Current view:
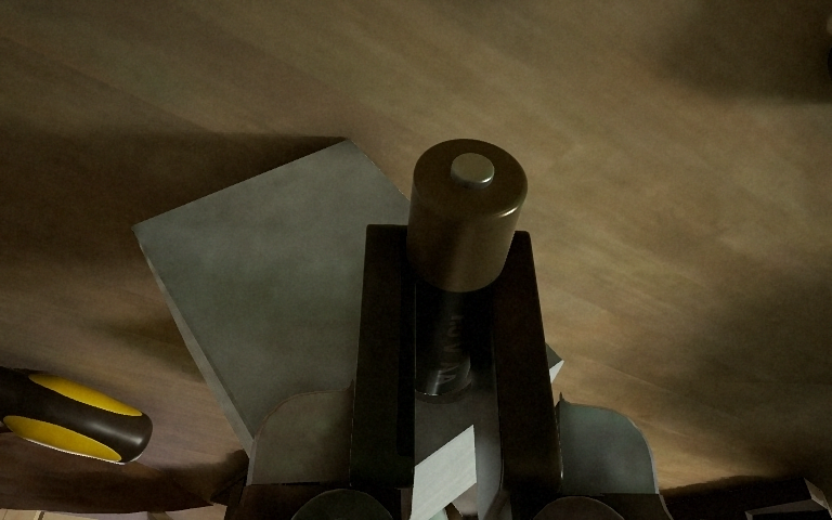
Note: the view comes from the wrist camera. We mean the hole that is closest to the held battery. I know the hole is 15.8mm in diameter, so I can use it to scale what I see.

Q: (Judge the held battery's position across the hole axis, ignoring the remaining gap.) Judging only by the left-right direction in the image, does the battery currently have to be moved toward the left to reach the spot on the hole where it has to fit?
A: No
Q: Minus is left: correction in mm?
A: 0.8 mm
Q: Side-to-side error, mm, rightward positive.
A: -0.8 mm
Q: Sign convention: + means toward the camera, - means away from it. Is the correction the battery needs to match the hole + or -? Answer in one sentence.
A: The correction is -.
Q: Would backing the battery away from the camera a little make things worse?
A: No
